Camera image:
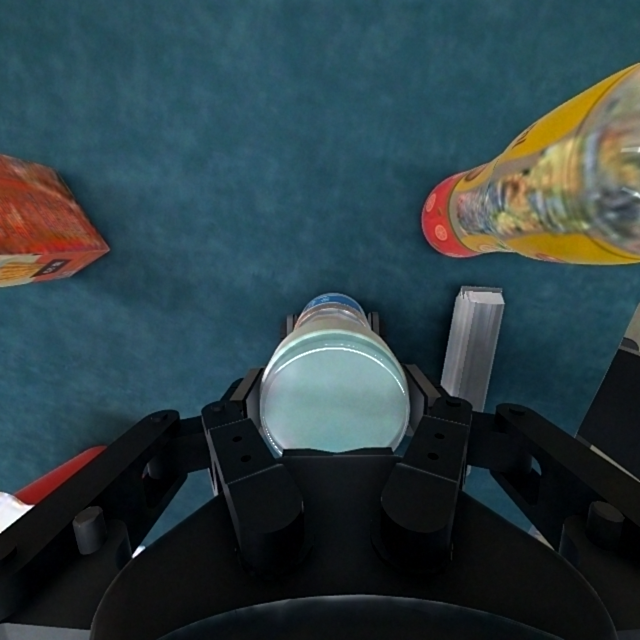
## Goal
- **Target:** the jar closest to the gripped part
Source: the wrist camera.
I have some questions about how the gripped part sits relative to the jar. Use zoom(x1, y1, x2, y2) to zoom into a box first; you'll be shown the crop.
zoom(200, 260, 470, 530)
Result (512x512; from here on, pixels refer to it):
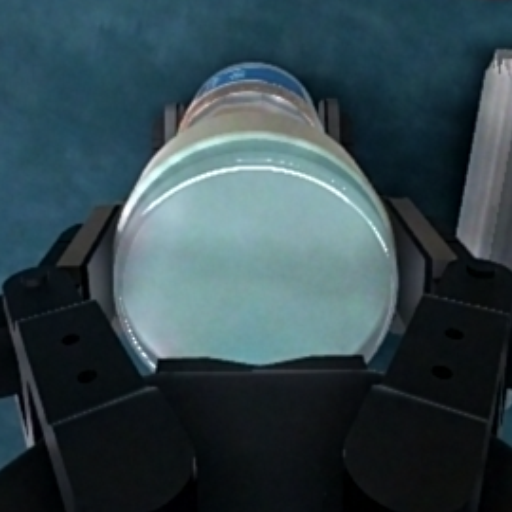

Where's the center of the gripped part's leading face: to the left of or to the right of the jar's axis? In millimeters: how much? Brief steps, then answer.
Leading end at (251, 231), jar at (250, 178)
Gap along the axis ≈ 60.6 mm
Pushed straight on, it lands at (251, 162)
Its miss has a component of 1.1 px to the right
Scale that way ≈ 2.62 px/mm
Offset = 1.1 / 2.62 = 0.4 mm
Final answer: Right, 0.4 mm

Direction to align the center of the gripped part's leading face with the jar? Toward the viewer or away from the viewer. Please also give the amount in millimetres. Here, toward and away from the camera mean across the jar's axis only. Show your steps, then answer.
Leading end at (251, 231), jar at (250, 178)
Gap along the axis ≈ 60.6 mm
Pushed straight on, it lands at (251, 162)
Its miss has a component of 15.7 px toward the viewer
Scale that way ≈ 2.49 px/mm
Offset = 15.7 / 2.49 = 6.3 mm
Final answer: Away, 6.3 mm

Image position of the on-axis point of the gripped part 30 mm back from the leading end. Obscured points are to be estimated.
(254, 288)

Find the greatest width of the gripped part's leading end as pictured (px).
246 px

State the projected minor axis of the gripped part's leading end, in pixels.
229 px

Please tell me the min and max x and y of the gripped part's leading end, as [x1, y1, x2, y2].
[128, 111, 374, 340]

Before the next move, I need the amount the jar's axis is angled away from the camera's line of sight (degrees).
20 degrees

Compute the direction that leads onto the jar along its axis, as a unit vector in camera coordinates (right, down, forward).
[0.04, -0.23, 0.97]
